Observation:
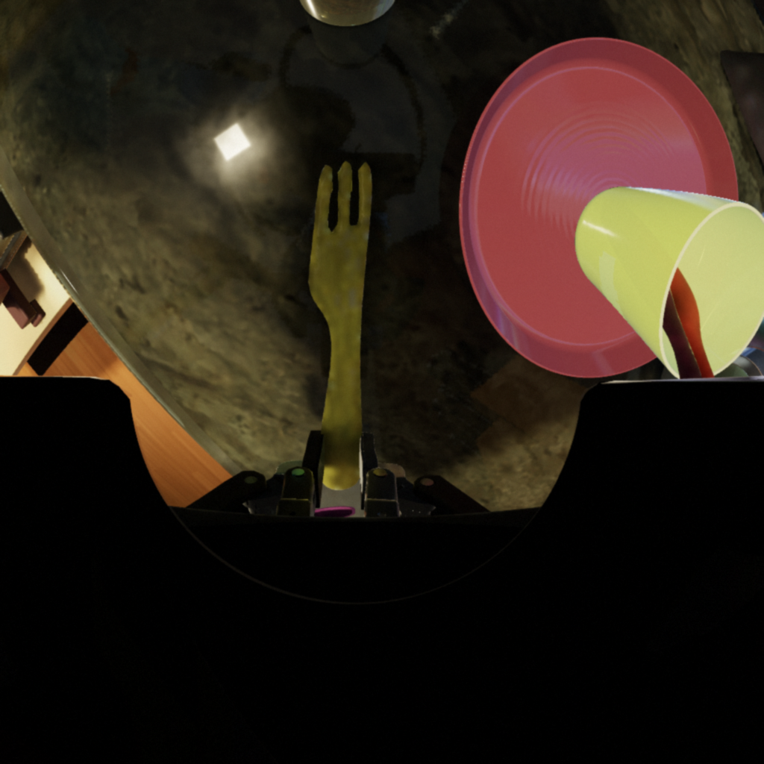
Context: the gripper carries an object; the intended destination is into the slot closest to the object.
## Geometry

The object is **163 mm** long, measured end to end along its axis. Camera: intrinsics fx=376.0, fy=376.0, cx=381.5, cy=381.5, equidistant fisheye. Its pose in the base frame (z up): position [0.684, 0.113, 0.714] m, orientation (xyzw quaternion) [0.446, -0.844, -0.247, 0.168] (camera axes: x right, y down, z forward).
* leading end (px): x=340, y=489
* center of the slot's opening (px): x=330, y=513
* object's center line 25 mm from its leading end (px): x=339, y=455
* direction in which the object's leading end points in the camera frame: [-0.05, 0.87, 0.49]
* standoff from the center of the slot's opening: 0.0293 m
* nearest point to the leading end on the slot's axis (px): x=322, y=483
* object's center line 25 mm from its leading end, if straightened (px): x=334, y=458
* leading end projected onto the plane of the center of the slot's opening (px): x=346, y=518

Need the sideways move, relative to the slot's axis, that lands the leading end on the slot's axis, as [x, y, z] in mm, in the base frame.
[5.1, 8.7, -4.6]

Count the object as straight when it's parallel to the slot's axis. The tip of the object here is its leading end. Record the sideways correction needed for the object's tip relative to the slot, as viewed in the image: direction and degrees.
Right, 6.7°

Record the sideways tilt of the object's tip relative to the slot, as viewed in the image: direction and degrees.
Left, 6.7°

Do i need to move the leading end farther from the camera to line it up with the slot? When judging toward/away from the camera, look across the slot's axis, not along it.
yes

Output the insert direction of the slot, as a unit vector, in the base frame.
[-0.86, 0.51, 0.00]

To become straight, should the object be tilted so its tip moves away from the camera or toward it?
It should be tilted so its tip moves away from the camera.

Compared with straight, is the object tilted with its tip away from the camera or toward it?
It's tilted with its tip toward the camera.
